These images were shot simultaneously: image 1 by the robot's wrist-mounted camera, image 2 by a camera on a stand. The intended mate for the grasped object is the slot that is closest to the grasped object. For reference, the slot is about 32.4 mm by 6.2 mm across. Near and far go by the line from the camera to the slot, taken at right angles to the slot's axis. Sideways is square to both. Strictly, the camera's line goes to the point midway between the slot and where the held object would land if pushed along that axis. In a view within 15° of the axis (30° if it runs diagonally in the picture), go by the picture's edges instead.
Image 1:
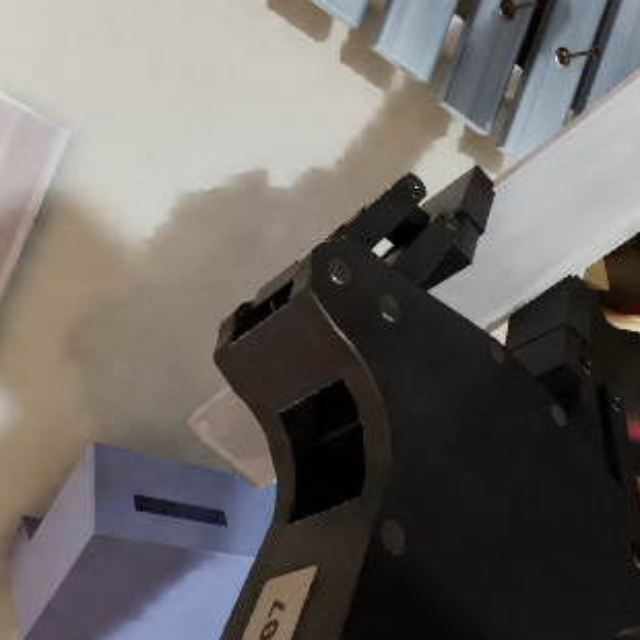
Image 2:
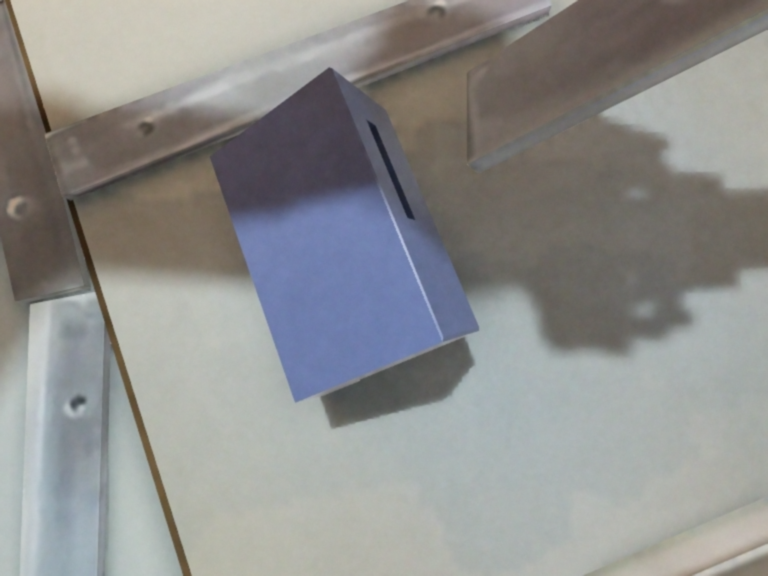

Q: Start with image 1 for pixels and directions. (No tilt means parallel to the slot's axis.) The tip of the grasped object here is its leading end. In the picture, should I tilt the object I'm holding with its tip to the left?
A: No

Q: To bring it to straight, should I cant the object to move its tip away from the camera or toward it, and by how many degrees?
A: Tip toward the camera, 8°

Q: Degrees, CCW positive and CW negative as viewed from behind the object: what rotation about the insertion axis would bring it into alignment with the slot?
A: 24°
